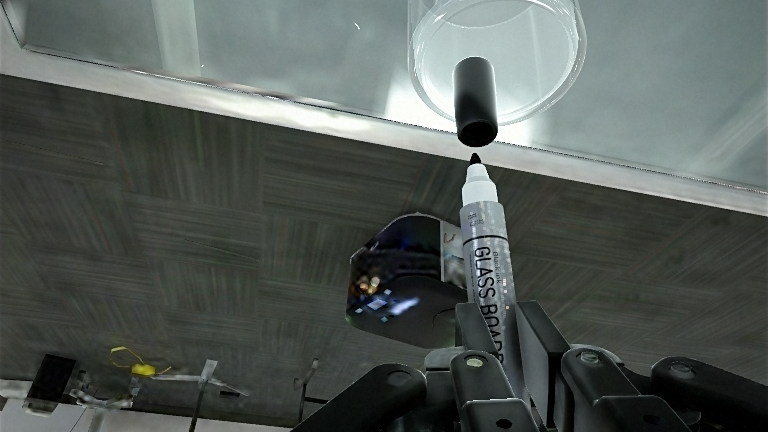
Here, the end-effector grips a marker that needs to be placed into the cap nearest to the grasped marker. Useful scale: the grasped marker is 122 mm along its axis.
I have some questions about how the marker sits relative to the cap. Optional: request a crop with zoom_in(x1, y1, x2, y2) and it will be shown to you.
zoom_in(400, 80, 550, 230)
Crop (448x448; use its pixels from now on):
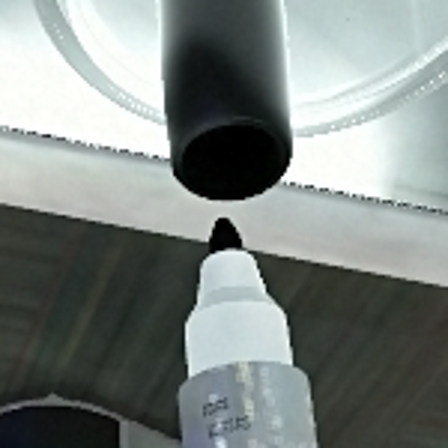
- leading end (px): (222, 219)
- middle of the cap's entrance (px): (231, 161)
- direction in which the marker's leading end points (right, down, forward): [-0.03, -0.91, 0.42]
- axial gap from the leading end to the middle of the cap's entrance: 11.7 mm
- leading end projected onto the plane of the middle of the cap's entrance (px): (218, 154)
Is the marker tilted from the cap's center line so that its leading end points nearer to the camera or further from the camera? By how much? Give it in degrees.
11° nearer
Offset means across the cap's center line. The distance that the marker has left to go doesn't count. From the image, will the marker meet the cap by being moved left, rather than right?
No
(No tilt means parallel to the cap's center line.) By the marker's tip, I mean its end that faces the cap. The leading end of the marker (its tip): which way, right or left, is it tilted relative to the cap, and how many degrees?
Left, 2°
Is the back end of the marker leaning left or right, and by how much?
Right, 2°
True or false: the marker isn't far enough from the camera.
True
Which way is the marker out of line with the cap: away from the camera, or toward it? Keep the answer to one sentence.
It is out of line toward the camera.
